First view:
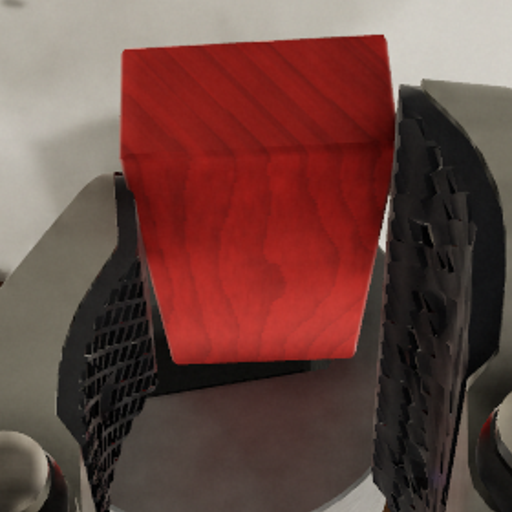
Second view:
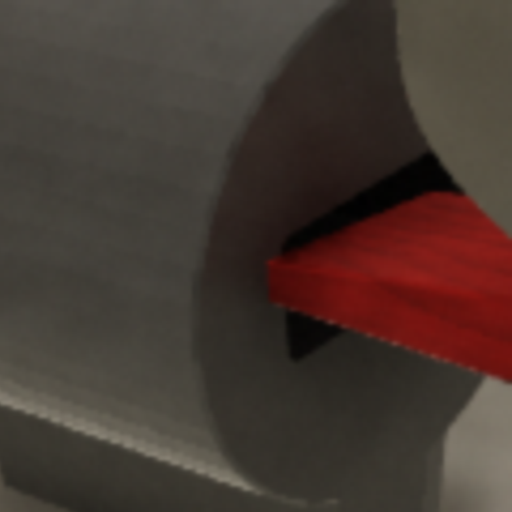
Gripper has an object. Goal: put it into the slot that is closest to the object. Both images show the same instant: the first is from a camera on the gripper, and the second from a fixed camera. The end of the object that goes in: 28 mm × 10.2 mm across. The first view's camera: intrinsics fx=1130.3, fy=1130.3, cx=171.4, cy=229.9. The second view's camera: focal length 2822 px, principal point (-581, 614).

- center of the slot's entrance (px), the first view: (218, 339)
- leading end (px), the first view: (262, 347)
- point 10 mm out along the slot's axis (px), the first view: (214, 311)
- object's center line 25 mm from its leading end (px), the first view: (260, 277)
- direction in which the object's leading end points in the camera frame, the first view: [0.08, 0.47, 0.88]
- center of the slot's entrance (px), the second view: (384, 243)
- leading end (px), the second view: (348, 245)
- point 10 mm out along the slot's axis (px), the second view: (459, 262)
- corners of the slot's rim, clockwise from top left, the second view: (280, 241), (476, 122), (481, 245), (289, 366)
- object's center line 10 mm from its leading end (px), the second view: (423, 262)
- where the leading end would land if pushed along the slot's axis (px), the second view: (343, 244)
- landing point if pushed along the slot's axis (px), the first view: (262, 349)
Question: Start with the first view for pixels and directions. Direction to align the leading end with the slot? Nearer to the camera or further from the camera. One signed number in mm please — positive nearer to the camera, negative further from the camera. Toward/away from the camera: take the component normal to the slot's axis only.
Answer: -2.2
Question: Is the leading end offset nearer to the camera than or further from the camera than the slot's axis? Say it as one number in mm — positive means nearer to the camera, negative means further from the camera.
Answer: 2.2
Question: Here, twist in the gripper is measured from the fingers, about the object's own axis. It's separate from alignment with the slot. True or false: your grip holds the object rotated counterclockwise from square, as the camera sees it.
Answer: True
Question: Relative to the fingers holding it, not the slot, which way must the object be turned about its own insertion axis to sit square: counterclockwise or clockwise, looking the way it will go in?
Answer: Clockwise
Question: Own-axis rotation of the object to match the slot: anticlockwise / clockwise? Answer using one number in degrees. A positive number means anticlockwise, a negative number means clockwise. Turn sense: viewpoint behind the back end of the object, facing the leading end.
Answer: 8
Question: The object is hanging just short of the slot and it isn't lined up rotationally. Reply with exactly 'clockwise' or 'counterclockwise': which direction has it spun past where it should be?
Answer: clockwise
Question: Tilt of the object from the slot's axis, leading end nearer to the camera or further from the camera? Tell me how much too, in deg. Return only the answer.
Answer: 2° further
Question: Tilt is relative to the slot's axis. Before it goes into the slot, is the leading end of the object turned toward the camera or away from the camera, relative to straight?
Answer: away
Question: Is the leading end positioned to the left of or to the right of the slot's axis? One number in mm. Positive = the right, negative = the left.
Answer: 6.8
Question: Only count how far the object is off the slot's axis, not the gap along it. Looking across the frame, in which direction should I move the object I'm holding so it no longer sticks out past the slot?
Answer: To the left.
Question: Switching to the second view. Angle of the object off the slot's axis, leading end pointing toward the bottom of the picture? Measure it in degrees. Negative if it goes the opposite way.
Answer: 1
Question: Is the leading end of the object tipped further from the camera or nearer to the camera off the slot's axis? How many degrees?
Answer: 1° further
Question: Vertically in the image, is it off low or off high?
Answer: Low
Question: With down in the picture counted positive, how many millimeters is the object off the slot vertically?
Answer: 1.2 mm
